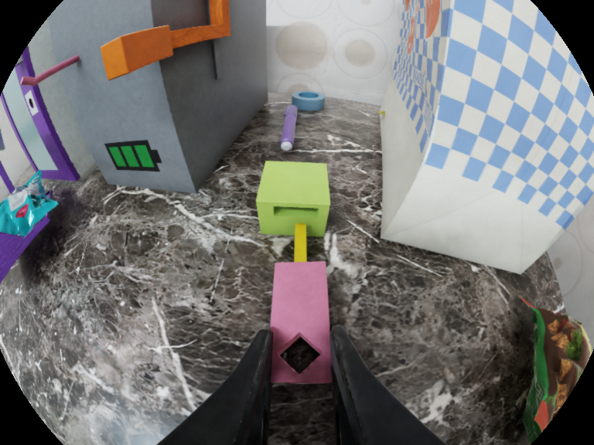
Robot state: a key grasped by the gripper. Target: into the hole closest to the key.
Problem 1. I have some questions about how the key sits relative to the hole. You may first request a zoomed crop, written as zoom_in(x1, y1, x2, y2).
zoom_in(190, 150, 410, 370)
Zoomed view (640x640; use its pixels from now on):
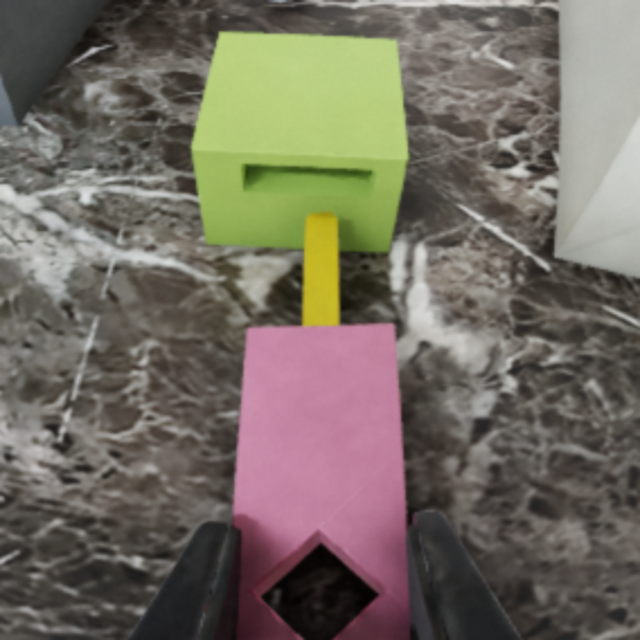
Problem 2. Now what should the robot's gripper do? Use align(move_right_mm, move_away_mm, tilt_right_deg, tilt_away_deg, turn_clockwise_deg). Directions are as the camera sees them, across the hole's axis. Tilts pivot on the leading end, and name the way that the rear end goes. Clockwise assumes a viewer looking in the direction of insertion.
align(-3.4, -8.5, -1, 3, 5)
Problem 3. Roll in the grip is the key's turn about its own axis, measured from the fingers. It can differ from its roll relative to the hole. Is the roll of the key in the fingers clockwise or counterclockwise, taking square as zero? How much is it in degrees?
counterclockwise, 2°
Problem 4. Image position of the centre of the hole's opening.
[308, 180]
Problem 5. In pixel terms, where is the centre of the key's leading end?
[321, 218]
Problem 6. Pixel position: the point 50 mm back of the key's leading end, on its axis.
[320, 424]
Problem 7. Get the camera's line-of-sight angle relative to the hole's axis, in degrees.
47°
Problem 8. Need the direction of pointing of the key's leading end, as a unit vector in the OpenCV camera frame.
[0.01, -0.73, 0.69]
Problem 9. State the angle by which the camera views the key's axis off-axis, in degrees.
47°
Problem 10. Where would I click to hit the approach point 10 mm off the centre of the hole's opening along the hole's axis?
[306, 216]
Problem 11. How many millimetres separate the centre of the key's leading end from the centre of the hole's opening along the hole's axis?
3 mm
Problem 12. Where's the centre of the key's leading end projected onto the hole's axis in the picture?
[307, 192]
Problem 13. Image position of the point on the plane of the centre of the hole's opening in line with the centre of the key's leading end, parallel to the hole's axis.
[322, 206]
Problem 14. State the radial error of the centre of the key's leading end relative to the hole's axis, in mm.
9 mm
